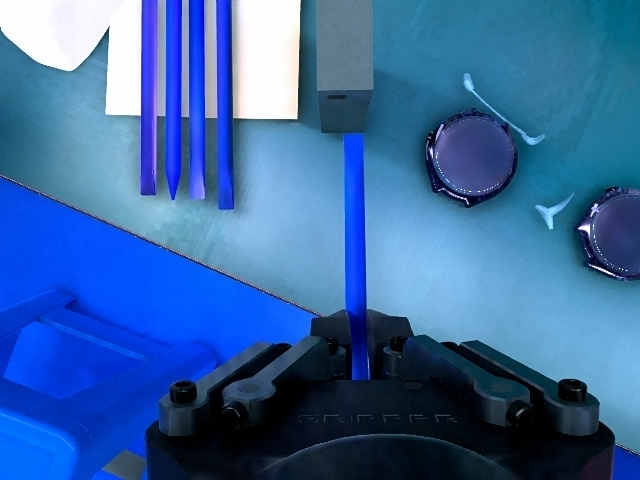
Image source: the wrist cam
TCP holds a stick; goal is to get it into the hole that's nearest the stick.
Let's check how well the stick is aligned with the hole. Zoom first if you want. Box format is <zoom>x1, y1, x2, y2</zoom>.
<zoom>290, 60, 410, 180</zoom>
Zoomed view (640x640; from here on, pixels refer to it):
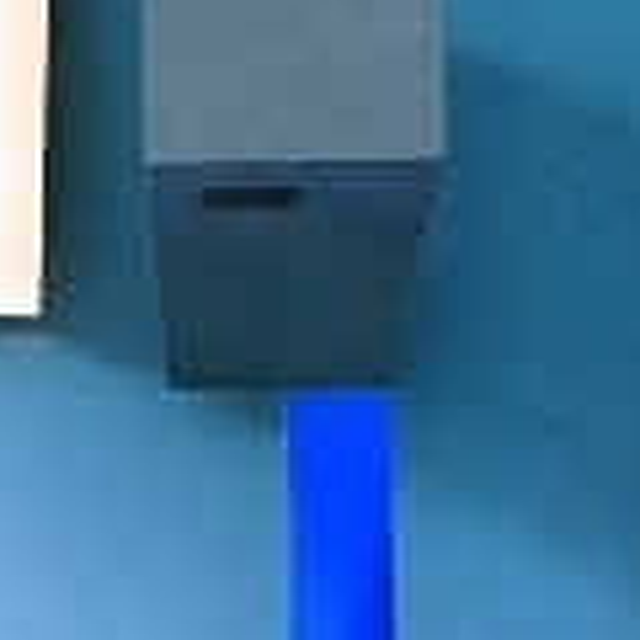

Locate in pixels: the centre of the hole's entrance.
(247, 198)

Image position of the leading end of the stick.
(339, 397)

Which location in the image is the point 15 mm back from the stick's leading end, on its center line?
(341, 573)

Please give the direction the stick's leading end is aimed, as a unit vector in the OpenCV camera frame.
[0.00, -0.96, 0.27]

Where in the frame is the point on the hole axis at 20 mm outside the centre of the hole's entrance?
(249, 448)

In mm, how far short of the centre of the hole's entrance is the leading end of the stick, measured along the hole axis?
15.9 mm

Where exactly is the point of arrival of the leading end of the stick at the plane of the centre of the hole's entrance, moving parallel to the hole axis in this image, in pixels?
(337, 198)

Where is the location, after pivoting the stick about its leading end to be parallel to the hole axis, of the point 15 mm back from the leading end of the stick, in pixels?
(341, 585)

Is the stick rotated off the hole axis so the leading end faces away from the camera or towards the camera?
away

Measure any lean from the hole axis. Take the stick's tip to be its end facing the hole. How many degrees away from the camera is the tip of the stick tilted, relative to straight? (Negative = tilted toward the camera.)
13°

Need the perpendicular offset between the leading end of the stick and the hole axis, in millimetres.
7.1 mm
